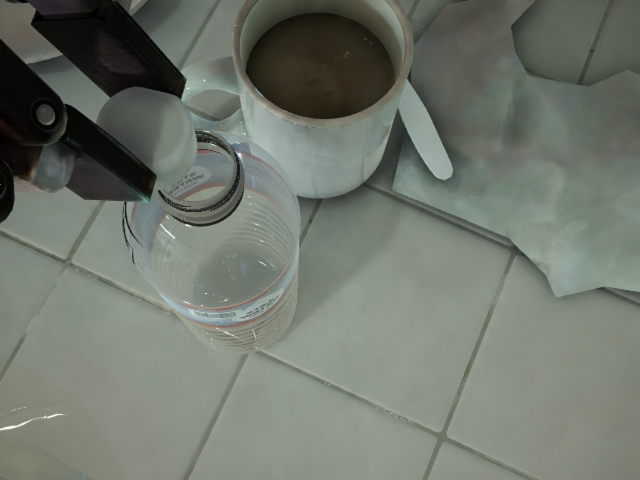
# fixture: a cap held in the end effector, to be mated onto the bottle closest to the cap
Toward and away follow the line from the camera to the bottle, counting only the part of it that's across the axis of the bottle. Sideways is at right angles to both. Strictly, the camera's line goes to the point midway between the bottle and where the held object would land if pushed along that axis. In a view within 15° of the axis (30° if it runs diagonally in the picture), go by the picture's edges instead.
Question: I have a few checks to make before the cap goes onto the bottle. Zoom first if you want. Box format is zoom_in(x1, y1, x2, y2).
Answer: zoom_in(40, 10, 290, 260)
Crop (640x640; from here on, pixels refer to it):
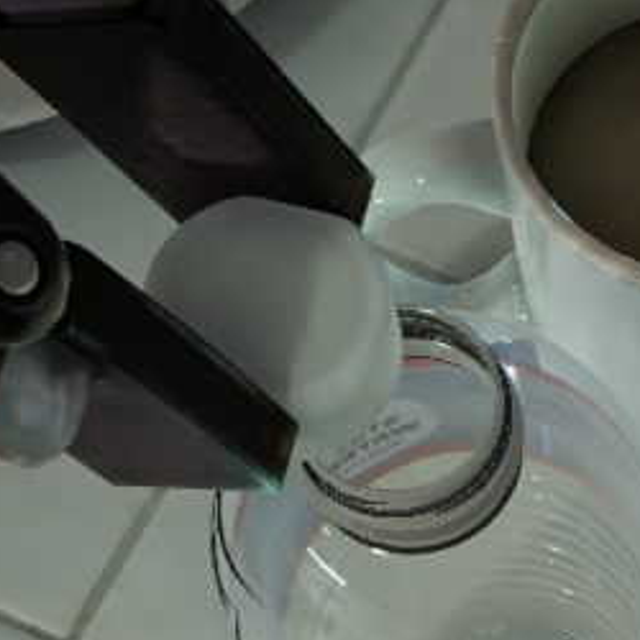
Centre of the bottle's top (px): x=395, y=397
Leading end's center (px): x=281, y=352
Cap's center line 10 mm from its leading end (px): x=269, y=312
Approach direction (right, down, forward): [-0.04, 0.28, 0.96]
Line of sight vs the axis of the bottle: 23.4°
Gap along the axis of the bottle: 10.3 mm
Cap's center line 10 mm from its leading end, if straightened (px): x=263, y=312
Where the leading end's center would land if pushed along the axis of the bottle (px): x=298, y=389
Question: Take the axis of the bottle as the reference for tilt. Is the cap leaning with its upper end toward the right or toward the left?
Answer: Its upper end is leaning toward the right.
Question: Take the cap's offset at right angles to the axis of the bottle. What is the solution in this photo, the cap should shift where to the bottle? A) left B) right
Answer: B
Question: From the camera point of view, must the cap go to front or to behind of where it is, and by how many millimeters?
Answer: To front, 5.1 mm
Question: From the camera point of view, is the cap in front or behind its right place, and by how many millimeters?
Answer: Behind, 5.1 mm
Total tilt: 3.8°
